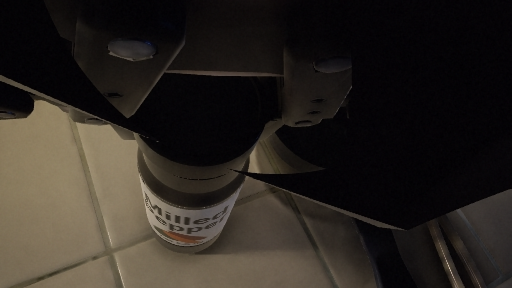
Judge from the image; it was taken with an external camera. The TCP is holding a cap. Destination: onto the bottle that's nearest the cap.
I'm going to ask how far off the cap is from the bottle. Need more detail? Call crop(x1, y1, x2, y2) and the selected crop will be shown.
crop(70, 0, 310, 240)
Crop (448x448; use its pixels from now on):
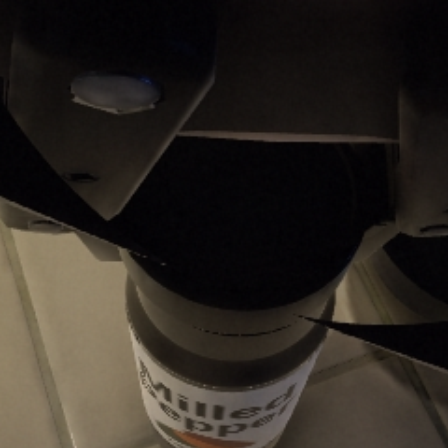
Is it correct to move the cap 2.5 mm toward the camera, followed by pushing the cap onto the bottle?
No. Swing the cap's tail end 4° away from the camera, pivoting on its bottom. Then make that move, and guide it straight on.
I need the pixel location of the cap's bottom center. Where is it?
(239, 223)
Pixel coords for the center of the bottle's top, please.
(239, 239)
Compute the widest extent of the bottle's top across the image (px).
212 px
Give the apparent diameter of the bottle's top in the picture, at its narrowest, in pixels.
180 px
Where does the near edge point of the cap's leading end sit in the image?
(225, 335)
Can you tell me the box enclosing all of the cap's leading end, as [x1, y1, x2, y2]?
[115, 125, 353, 335]
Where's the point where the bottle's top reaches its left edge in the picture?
(131, 226)
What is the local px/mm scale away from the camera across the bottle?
4.6
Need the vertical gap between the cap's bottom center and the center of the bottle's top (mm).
1.7 mm
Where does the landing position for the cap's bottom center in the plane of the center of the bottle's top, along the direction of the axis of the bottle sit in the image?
(238, 228)
